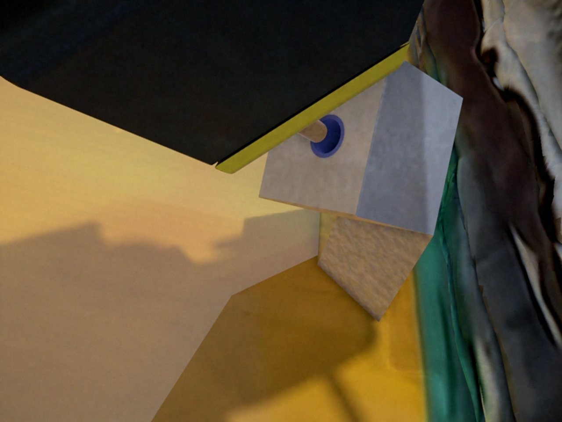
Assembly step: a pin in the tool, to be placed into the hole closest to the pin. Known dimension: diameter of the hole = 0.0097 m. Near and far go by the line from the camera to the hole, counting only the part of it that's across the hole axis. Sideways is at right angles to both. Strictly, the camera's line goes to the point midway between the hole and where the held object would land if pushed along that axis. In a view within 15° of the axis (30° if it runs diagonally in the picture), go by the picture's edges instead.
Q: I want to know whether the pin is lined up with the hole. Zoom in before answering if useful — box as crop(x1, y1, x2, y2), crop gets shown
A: crop(270, 80, 370, 180)
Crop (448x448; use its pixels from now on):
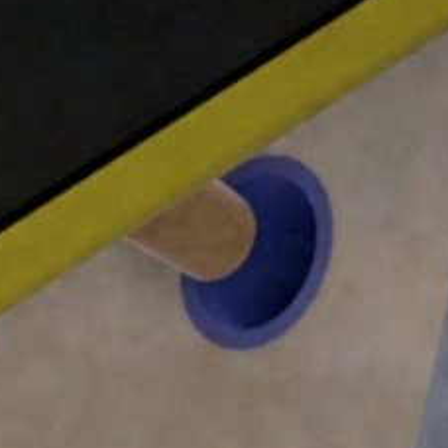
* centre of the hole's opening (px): (254, 252)
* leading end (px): (219, 239)
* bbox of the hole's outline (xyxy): [194, 174, 317, 330]
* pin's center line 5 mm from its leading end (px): (179, 213)
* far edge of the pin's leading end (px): (183, 223)
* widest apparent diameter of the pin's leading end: 95 px
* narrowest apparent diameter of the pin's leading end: 78 px
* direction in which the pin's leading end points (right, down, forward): [0.52, 0.17, 0.84]
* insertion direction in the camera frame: [0.70, 0.16, 0.70]
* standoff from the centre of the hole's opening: 3.4 mm
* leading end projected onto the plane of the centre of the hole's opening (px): (254, 253)
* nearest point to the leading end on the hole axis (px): (218, 238)
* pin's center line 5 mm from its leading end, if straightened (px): (163, 217)
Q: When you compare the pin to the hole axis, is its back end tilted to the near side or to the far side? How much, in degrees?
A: near side, 11.7 degrees
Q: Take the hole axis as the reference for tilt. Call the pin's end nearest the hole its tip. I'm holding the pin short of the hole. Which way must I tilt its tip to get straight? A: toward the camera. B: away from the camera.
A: A
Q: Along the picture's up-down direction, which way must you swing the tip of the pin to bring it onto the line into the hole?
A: Upward
